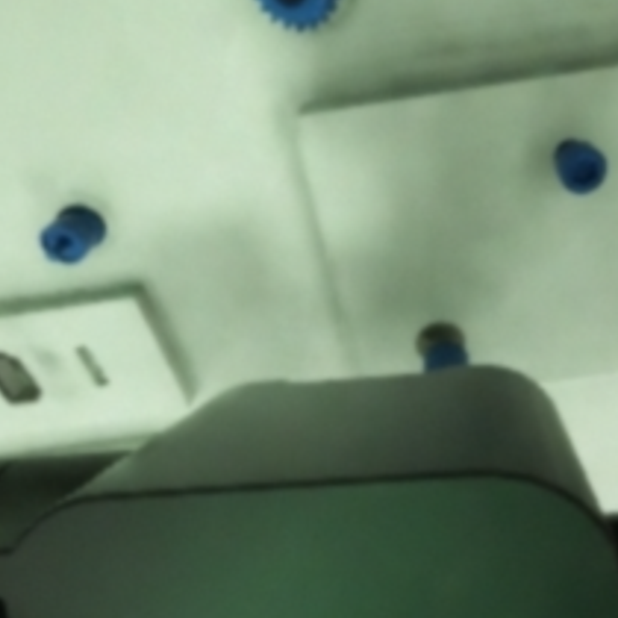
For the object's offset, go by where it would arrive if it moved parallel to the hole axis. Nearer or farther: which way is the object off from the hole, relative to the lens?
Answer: Farther

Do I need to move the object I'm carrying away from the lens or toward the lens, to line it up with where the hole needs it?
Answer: I need to move it toward the lens.
